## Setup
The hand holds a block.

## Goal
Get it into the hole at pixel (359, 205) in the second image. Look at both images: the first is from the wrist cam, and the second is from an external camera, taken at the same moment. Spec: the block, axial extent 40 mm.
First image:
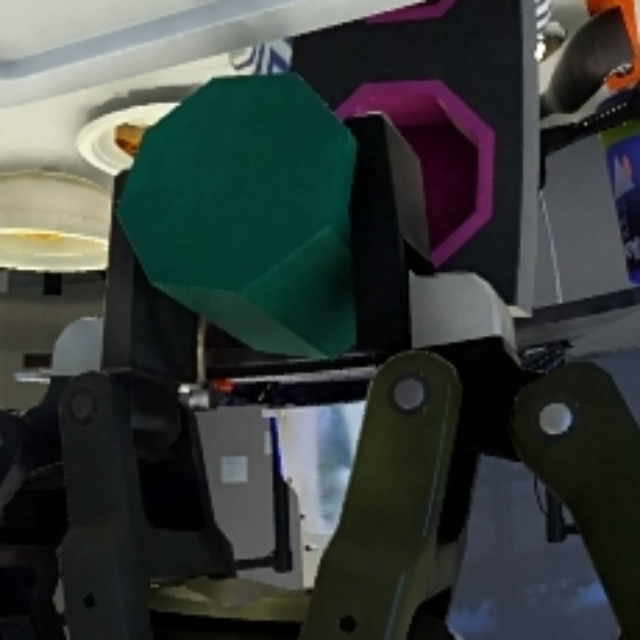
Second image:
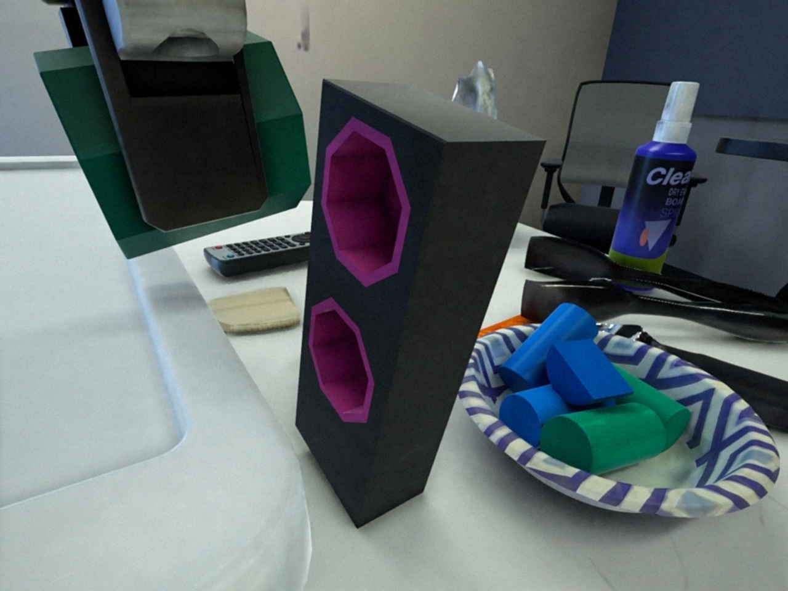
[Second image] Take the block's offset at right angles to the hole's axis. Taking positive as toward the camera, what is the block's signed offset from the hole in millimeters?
+14.1 mm
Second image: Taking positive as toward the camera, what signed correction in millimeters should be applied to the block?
-14.1 mm
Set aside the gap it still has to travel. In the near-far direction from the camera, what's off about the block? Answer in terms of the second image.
It's too near the camera.
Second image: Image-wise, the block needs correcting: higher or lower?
Lower
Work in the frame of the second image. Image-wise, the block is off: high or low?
High
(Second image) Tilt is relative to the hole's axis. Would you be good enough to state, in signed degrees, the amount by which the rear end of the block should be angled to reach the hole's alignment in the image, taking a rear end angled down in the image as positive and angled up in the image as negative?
-11°
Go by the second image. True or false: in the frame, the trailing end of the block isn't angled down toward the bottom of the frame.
False
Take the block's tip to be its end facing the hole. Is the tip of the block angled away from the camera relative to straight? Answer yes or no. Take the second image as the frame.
no
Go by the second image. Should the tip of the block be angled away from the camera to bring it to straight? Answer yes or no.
yes
